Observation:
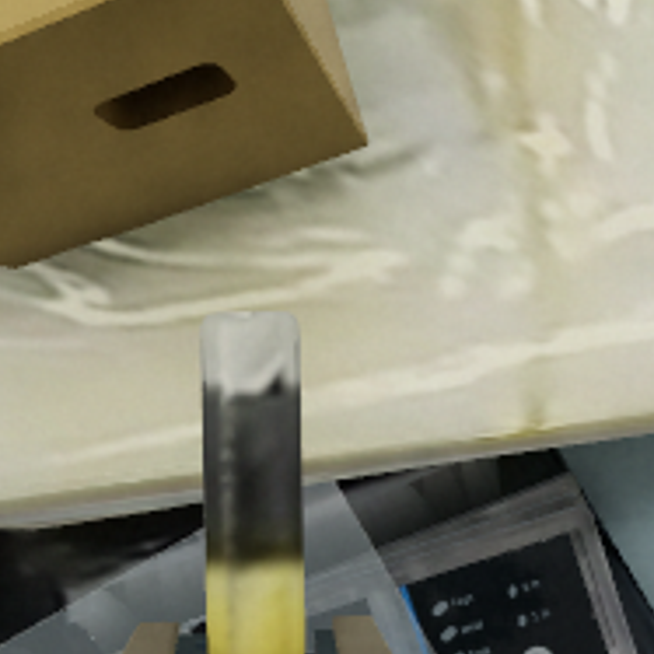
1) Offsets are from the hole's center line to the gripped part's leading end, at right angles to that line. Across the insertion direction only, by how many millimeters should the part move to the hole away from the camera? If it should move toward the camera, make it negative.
-2.9 mm
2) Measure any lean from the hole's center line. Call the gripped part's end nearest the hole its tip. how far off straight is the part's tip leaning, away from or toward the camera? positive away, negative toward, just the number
-3°
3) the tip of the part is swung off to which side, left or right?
right
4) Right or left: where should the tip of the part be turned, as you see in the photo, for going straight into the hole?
left
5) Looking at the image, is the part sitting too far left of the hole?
No
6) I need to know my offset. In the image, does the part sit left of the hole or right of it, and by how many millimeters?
Right of it, 1.7 mm
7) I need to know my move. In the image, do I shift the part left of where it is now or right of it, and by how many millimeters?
Left of it, 1.7 mm
